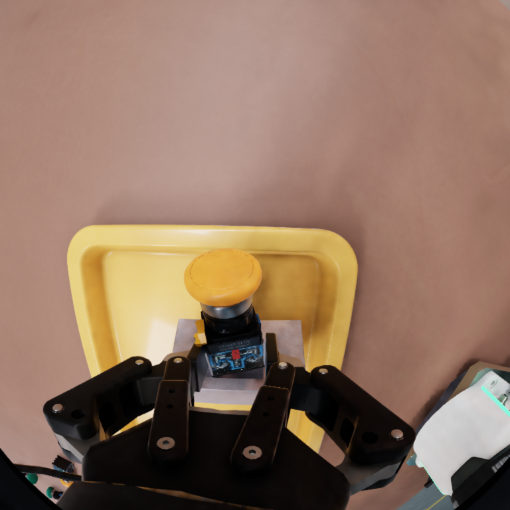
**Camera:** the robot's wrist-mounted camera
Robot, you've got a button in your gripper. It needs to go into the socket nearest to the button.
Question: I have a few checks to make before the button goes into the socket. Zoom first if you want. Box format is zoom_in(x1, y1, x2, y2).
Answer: zoom_in(150, 230, 330, 410)
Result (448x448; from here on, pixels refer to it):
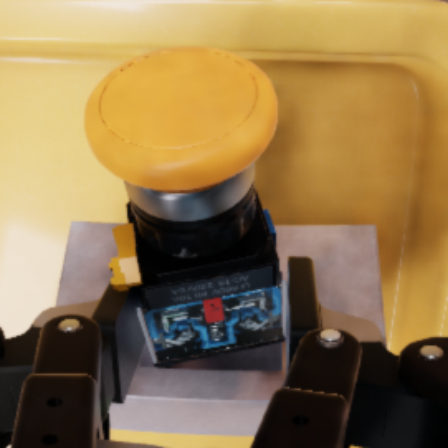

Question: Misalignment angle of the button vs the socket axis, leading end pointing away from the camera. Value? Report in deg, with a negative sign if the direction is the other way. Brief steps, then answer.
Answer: If it were straight, the button would be seen about 23° from end-on
It's seen about 33° from end-on
Its rear end leans 33 - 23 = 10° away from the camera, so its leading end points towards the camera
Answer: -10

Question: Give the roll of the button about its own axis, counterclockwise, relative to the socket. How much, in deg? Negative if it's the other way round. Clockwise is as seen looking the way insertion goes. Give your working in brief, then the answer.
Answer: Across its leading end, its midline runs from x=148, y=324 to x=275, y=300
Matched to the socket, that would run from x=148, y=311 to x=277, y=313
So it's rolled about 14° counterclockwise
Answer: 14

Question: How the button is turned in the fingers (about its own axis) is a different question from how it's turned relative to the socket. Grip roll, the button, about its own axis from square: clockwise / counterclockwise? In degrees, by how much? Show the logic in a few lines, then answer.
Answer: Across its leading end, its midline runs from x=148, y=324 to x=275, y=300
Square in the fingers, that would run from x=148, y=310 to x=277, y=314
So it's rolled about 15° counterclockwise
Answer: Counterclockwise, 15°

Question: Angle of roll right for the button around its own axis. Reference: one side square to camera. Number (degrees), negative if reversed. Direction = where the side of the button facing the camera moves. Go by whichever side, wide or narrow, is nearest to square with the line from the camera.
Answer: 3

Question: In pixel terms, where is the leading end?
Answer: x=212, y=313

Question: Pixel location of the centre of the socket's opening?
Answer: x=213, y=319

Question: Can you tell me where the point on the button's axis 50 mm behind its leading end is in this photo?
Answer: x=192, y=190

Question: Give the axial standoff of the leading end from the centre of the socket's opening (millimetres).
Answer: 3.6 mm

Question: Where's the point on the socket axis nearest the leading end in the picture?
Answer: x=212, y=314

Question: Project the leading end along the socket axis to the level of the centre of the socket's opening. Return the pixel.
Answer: x=213, y=317

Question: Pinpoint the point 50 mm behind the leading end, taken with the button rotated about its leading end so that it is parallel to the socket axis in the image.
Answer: x=193, y=224
